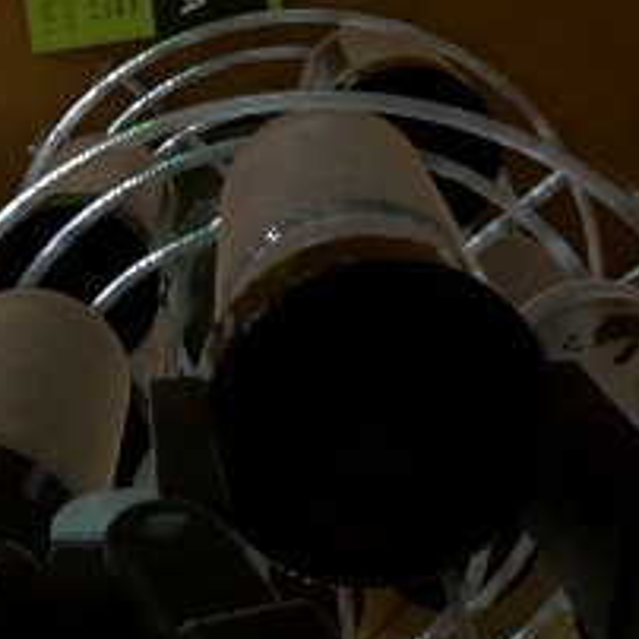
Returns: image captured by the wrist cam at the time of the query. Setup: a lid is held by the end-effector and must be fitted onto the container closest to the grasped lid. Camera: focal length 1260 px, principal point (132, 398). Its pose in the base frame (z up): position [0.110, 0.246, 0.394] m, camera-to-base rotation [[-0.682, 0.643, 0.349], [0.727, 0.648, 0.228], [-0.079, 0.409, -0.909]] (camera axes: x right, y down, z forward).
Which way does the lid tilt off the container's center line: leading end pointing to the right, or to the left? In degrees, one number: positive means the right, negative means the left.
-6
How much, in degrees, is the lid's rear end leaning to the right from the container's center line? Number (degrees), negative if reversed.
6
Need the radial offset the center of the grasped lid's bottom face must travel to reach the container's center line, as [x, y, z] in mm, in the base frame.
[0.7, 2.6, 0.0]
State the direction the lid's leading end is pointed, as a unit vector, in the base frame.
[0.11, -0.03, -0.99]
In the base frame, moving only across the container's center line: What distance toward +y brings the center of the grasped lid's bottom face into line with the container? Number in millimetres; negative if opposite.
3
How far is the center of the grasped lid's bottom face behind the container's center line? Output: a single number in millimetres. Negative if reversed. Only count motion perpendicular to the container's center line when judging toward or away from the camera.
-3
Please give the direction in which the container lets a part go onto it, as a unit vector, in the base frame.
[0.00, 0.00, -1.00]
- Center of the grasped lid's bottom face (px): (360, 398)
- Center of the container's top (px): (353, 337)
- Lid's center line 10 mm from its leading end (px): (375, 426)
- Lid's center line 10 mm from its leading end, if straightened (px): (367, 431)
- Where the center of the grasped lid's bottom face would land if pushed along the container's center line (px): (345, 323)
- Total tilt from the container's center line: 7°
